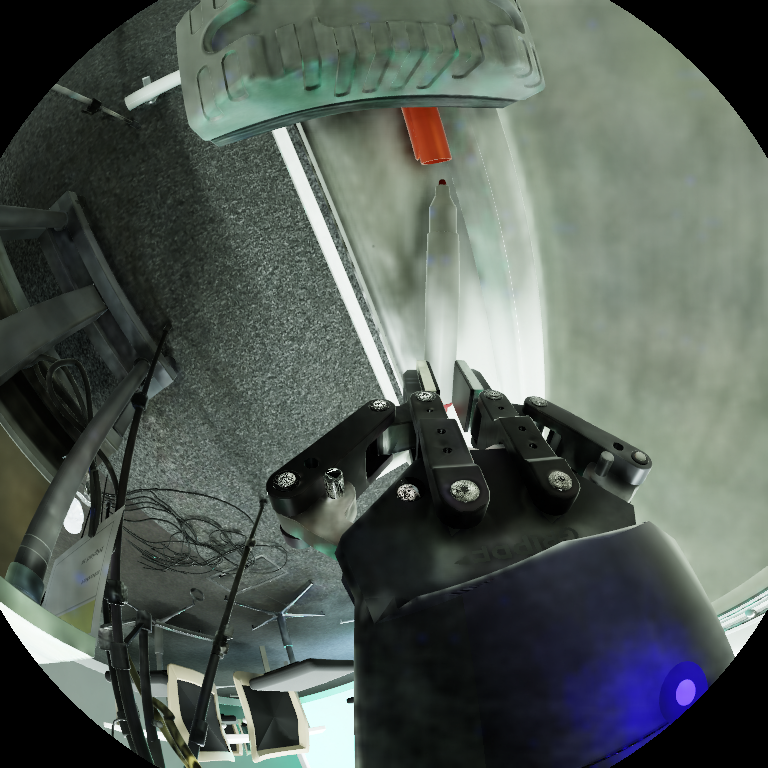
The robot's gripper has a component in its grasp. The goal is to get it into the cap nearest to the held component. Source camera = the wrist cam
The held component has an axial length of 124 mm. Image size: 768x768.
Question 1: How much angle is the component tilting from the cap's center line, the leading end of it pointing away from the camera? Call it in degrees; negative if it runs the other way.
16
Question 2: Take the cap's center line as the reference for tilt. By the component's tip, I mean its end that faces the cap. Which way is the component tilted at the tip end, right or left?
Right
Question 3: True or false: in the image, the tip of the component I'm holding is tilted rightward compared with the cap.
True
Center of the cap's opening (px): (436, 161)
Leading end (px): (442, 179)
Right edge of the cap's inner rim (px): (450, 159)
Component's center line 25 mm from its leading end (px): (443, 224)
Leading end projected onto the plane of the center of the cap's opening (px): (437, 161)
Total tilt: 19°
